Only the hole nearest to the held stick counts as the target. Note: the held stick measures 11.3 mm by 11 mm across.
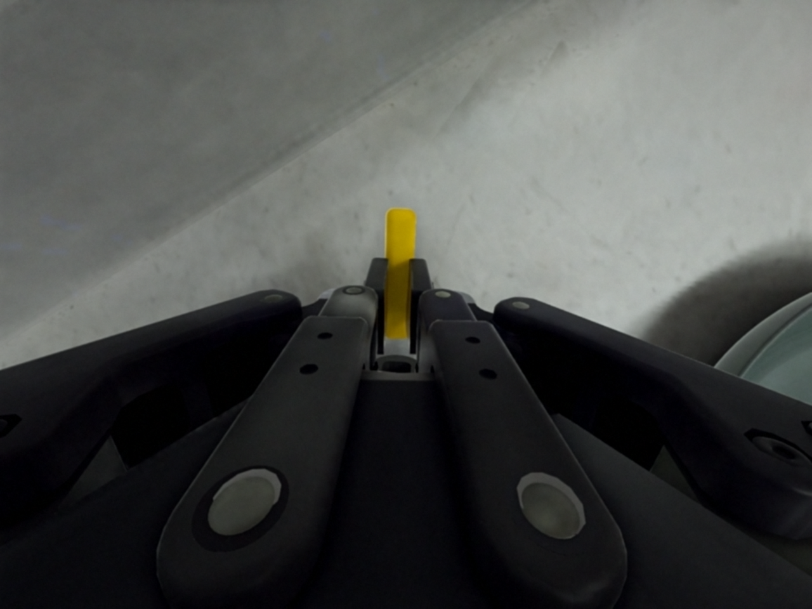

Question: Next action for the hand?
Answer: Turn the held stick 11 degrees clockwise, as seen from its tail end. Then guide it straight in.

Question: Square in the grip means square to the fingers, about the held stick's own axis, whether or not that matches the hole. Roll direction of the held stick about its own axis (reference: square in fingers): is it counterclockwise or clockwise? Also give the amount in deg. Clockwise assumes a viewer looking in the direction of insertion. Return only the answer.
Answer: 6 degrees counterclockwise
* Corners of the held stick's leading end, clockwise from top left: (383,330), (406,330), (409,340), (385,341)
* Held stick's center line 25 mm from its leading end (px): (398,279)
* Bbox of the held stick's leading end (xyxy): [383, 330, 409, 341]
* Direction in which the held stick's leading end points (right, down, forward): [-0.04, 0.94, 0.34]
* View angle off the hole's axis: 58 degrees
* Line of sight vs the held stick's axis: 64 degrees
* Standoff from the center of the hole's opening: 16.8 mm
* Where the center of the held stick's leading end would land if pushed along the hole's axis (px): (395,368)
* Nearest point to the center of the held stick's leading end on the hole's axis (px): (397,335)
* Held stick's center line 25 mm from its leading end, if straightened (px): (398,279)
